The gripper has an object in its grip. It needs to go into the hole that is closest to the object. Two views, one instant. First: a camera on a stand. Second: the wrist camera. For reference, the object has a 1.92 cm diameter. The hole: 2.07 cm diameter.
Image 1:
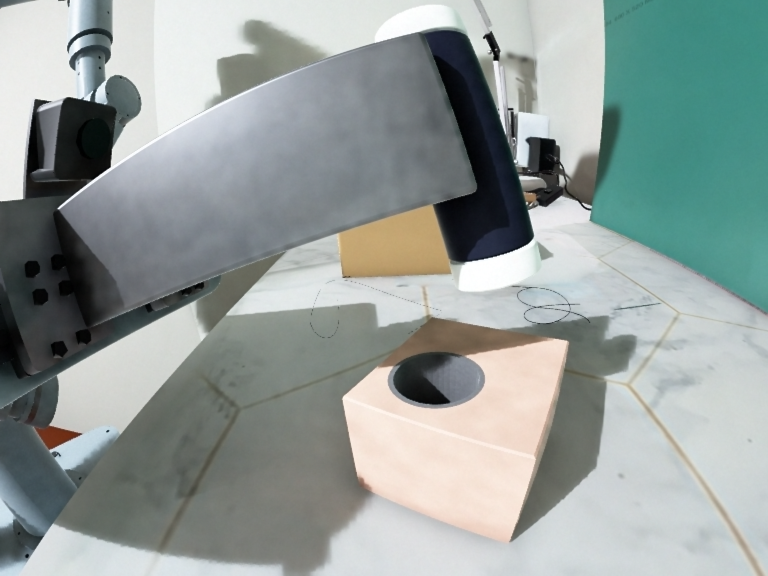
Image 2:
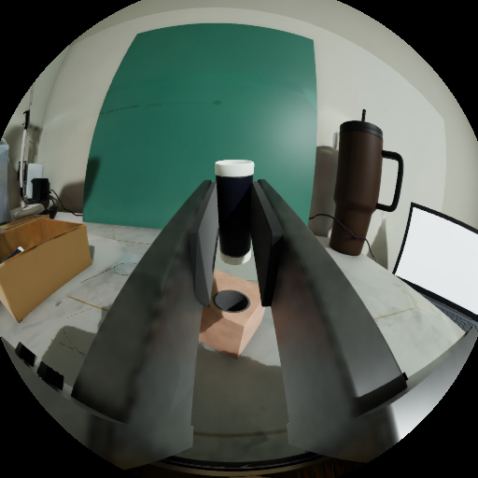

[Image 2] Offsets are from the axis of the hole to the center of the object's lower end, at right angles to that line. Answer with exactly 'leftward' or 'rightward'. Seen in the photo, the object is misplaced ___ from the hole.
leftward
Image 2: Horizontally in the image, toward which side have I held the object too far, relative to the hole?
The left.
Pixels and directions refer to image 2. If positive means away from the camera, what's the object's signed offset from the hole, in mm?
+13.8 mm
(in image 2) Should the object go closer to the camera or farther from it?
Closer
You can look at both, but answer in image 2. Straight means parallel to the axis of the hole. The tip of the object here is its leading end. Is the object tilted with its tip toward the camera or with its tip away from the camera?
It's tilted 14° with its tip away from the camera.
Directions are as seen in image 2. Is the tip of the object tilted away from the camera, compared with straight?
Yes
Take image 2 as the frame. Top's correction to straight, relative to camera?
14° away from the camera.
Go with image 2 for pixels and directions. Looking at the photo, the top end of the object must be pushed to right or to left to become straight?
right
